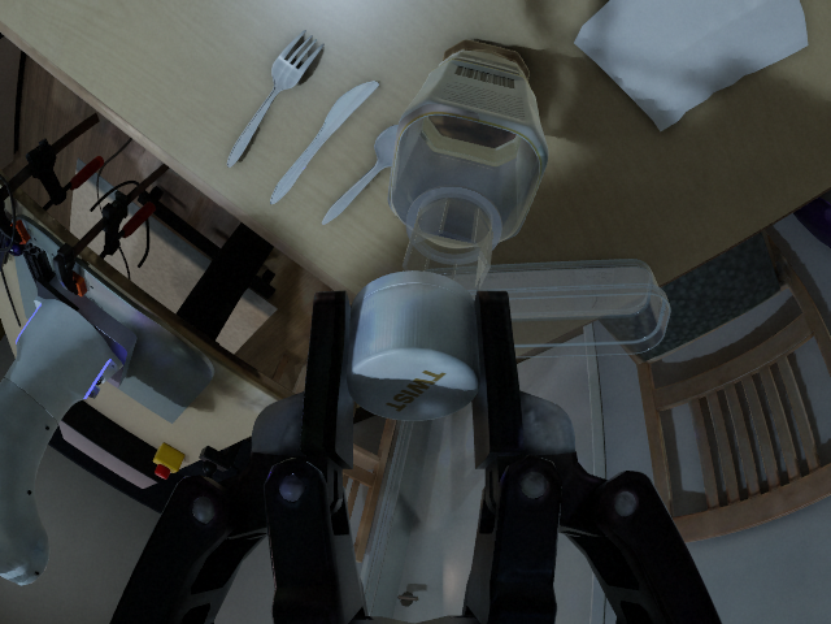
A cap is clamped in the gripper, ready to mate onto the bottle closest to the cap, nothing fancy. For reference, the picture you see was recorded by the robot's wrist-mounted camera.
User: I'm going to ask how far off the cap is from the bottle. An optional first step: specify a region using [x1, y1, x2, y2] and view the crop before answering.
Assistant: [270, 180, 530, 440]
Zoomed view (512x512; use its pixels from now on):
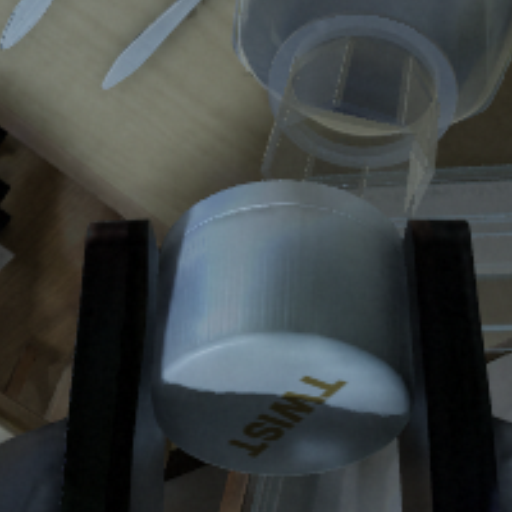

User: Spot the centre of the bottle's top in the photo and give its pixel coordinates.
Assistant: (345, 172)

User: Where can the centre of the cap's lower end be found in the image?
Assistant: (281, 272)

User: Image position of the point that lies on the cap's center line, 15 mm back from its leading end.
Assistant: (280, 369)

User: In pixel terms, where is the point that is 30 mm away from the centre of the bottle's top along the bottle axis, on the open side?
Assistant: (313, 325)

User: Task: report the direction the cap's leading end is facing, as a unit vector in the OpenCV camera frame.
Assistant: [0.01, -0.73, 0.68]

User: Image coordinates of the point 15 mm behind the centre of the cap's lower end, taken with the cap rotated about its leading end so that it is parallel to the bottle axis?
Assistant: (257, 367)

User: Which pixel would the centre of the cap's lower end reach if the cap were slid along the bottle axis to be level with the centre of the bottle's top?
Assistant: (312, 150)

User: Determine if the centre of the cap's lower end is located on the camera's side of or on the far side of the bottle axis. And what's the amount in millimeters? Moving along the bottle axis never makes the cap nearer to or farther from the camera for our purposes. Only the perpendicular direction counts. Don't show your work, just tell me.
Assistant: 3 mm to the camera's side

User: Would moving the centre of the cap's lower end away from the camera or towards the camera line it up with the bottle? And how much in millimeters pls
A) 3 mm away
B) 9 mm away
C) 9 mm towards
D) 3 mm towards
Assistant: A

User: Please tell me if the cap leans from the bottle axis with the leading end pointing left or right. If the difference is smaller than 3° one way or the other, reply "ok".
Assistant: Left

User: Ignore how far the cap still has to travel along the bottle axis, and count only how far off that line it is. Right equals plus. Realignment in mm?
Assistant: 5 mm

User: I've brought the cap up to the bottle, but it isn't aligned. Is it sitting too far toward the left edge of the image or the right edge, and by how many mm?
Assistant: The left edge, 5 mm

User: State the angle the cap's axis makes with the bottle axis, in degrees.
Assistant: 10.0
